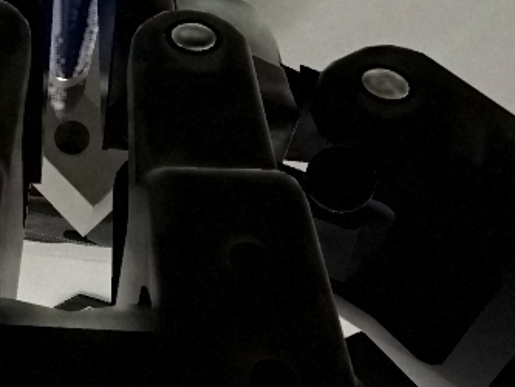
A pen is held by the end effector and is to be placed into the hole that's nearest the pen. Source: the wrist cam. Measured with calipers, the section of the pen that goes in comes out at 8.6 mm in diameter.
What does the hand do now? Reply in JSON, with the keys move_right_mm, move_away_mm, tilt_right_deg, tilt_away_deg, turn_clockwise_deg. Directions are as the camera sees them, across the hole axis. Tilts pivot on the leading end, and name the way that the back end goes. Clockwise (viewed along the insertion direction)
{"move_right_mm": 3.7, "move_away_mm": 0.2, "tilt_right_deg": 1, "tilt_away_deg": 5, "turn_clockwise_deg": 0}
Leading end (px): (62, 119)
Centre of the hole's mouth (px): (71, 137)
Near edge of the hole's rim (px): (69, 154)
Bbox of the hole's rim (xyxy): [53, 120, 89, 154]
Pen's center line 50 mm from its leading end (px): (67, 62)
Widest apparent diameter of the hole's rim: 36 px
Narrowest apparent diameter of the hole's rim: 34 px
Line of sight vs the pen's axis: 15.5°
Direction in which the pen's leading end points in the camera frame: [-0.03, 0.24, 0.97]
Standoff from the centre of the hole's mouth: 16 mm
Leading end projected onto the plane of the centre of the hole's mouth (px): (60, 136)
